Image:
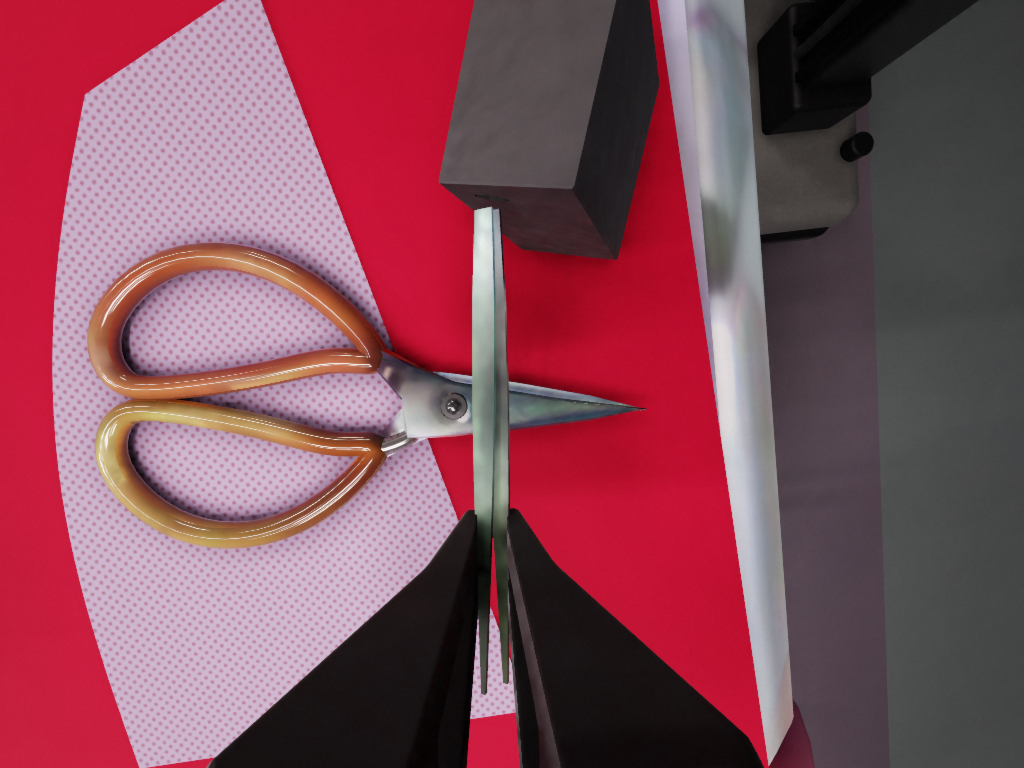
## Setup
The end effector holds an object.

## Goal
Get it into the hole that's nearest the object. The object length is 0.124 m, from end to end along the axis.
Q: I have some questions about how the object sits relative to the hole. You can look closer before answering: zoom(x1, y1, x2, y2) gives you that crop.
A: zoom(390, 120, 590, 320)
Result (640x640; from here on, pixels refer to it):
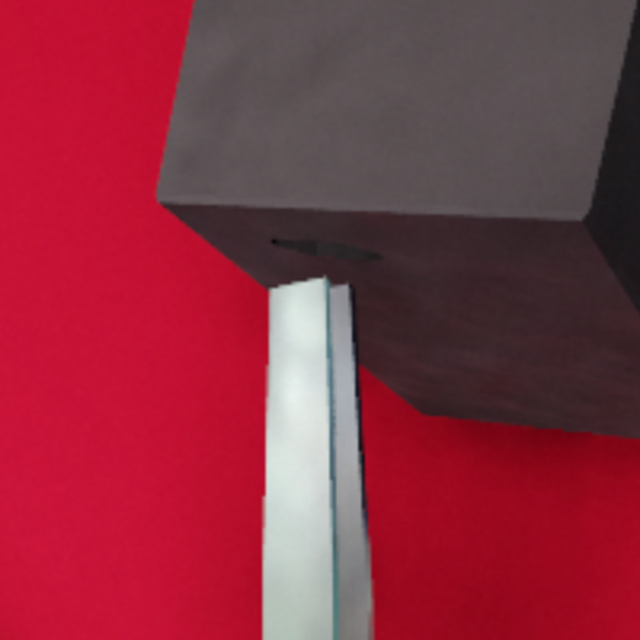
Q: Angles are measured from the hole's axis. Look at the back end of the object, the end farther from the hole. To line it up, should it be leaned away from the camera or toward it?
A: Away
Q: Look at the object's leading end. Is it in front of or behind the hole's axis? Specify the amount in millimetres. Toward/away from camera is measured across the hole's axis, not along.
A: in front, 9 mm
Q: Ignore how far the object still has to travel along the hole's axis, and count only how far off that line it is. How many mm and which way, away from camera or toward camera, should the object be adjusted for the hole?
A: 9 mm away from the camera.
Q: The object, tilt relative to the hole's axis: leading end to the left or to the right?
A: left
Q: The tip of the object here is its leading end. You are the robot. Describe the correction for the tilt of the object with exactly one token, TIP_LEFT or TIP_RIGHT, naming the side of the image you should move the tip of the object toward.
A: TIP_RIGHT
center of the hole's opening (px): (326, 249)
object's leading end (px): (312, 285)
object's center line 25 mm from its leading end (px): (316, 593)
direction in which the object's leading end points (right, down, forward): [-0.02, -1.00, 0.02]
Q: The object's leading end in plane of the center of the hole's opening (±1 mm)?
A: no
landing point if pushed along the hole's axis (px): (327, 210)
